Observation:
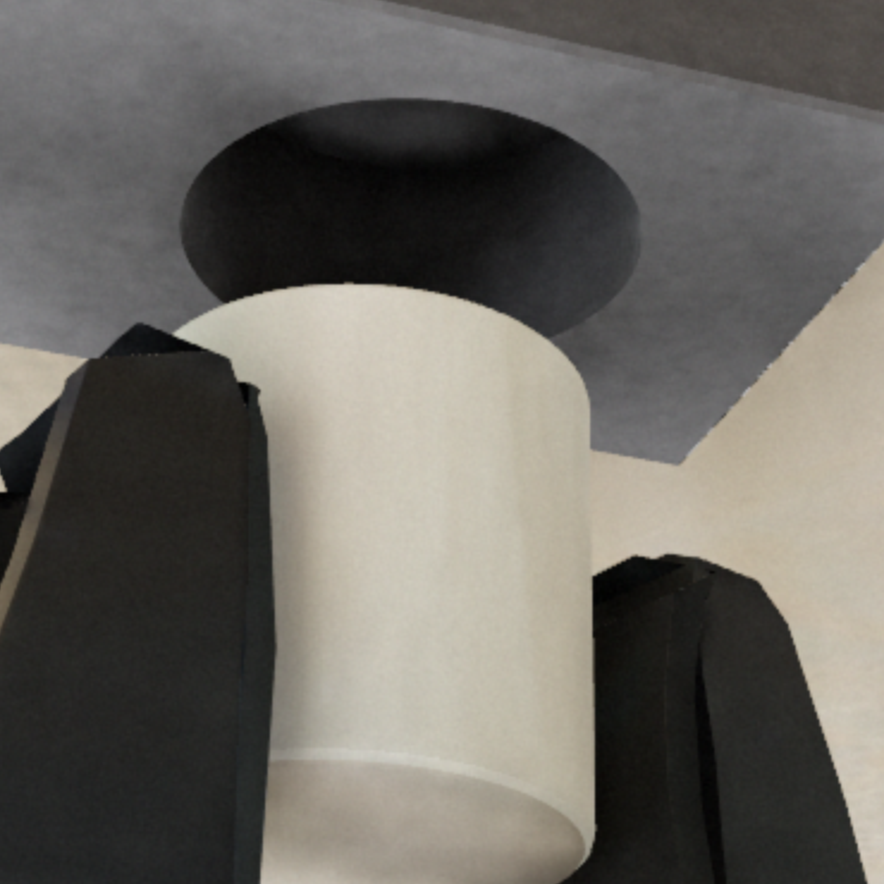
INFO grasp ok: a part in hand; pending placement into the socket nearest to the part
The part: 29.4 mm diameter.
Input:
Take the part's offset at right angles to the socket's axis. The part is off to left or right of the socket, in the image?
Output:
Left

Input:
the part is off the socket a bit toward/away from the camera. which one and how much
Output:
toward, 1.6 mm

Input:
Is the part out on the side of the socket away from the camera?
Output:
No
